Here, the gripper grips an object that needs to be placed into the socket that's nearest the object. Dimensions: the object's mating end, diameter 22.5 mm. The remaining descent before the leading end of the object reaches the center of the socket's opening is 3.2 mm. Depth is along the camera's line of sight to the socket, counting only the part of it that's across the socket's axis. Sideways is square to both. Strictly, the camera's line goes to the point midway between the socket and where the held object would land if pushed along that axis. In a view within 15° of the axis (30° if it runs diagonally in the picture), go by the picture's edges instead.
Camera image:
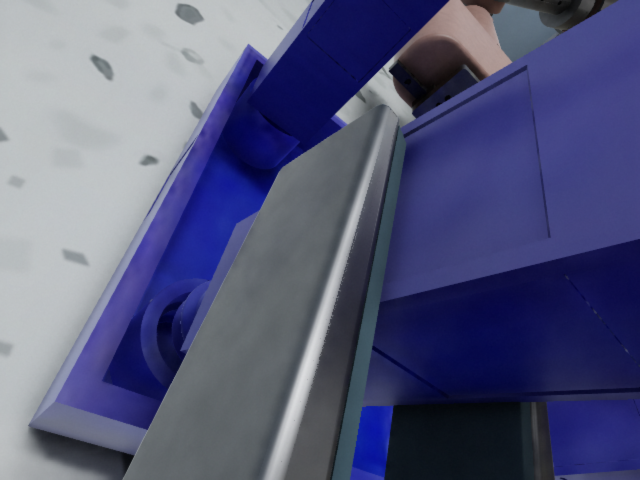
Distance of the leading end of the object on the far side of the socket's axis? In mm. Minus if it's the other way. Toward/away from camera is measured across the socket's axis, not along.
-0.3

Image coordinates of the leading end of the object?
(208, 331)

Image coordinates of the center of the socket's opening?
(204, 335)

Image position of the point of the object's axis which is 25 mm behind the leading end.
(266, 315)

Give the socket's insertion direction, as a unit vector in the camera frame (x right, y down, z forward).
[-0.63, 0.45, 0.64]

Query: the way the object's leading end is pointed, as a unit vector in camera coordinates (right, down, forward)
[-0.69, 0.29, 0.67]

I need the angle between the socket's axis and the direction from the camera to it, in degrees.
30.2

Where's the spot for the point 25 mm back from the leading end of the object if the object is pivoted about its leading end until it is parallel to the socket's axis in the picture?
(259, 297)
